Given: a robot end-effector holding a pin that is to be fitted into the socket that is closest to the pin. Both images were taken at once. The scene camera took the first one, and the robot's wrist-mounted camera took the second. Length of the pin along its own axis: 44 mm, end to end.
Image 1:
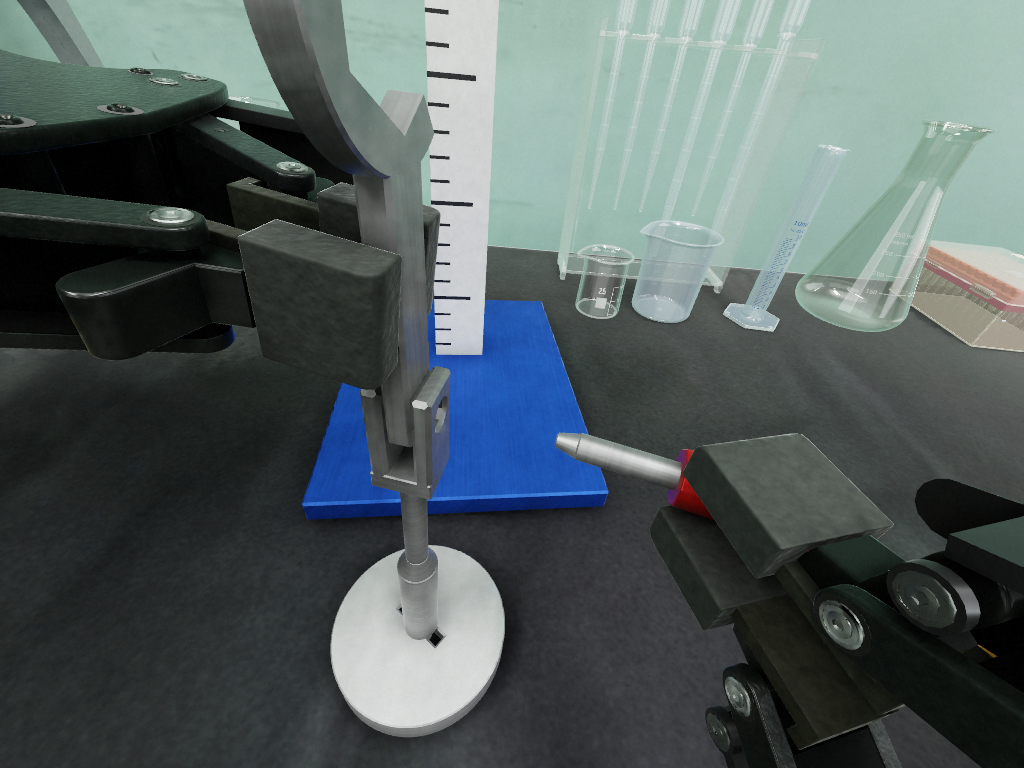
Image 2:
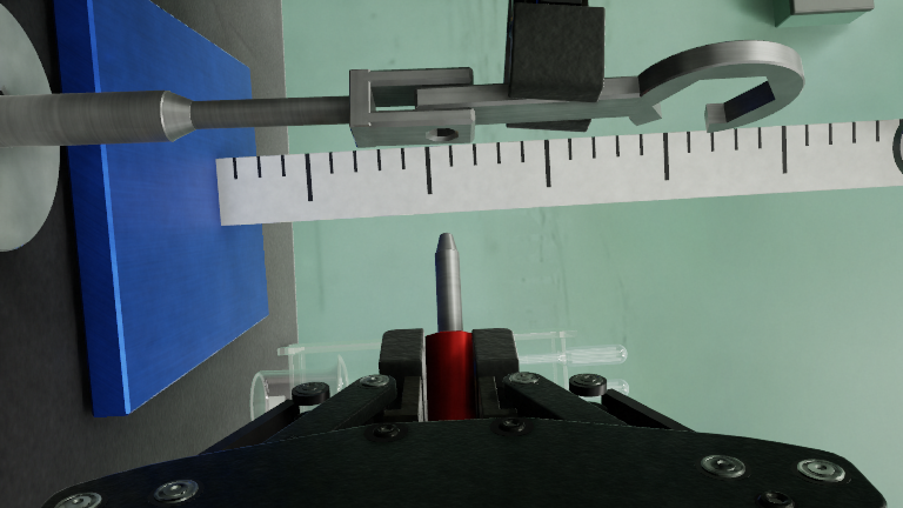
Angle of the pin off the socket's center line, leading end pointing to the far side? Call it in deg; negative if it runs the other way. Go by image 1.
+5
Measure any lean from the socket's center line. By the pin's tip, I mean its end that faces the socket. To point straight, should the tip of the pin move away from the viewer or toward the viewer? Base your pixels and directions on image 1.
toward
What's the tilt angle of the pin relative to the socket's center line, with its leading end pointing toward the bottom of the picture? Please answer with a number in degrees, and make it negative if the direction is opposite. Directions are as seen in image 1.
-4
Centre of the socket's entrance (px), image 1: (440, 413)
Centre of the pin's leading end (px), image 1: (555, 439)
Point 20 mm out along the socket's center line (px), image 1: (544, 438)
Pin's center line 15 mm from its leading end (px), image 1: (637, 464)
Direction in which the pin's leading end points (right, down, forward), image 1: [-0.94, -0.27, 0.19]
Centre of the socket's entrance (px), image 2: (442, 134)
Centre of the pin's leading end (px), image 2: (446, 234)
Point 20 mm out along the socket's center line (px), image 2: (445, 224)
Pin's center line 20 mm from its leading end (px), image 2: (450, 328)
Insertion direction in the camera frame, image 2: [-0.03, -0.97, 0.25]
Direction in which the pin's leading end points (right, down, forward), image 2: [-0.04, -0.94, 0.35]
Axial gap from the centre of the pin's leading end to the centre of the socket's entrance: 22 mm
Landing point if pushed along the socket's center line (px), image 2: (442, 135)
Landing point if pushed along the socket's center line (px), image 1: (441, 412)
